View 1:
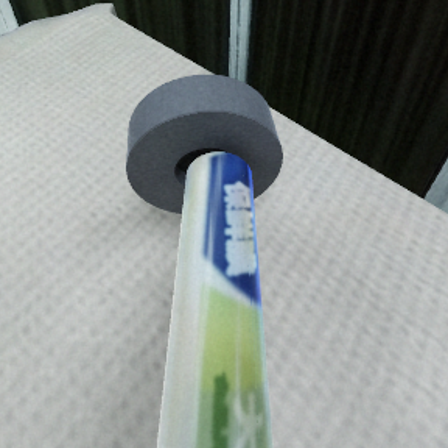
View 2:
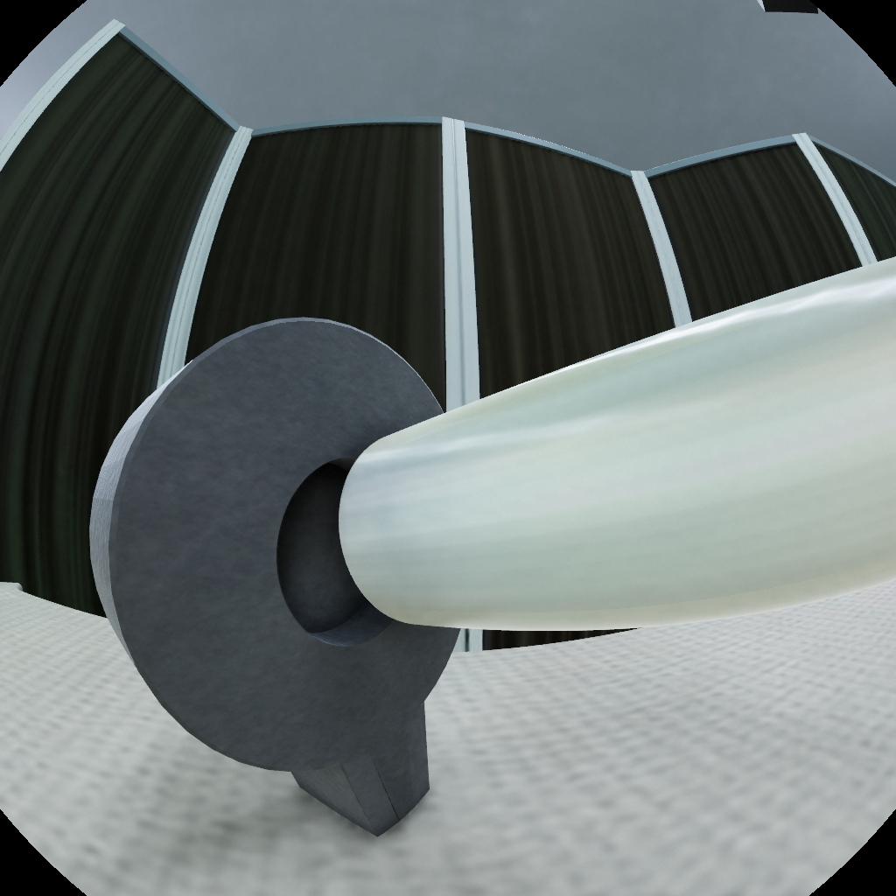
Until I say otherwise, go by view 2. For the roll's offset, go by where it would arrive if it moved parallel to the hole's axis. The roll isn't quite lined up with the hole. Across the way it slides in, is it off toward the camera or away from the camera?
away

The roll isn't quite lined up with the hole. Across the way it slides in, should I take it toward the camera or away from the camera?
toward

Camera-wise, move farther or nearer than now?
Nearer

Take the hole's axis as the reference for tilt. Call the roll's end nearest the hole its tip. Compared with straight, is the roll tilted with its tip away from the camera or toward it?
It's tilted with its tip away from the camera.

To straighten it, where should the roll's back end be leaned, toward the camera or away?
It should be leaned away from the camera.

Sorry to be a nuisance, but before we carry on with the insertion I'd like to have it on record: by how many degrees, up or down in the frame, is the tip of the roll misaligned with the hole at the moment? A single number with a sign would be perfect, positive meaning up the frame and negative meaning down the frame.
-7°

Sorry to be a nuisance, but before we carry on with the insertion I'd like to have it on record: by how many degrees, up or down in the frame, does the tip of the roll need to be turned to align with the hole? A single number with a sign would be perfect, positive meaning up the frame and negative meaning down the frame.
+7°

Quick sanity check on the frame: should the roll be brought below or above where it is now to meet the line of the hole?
Below
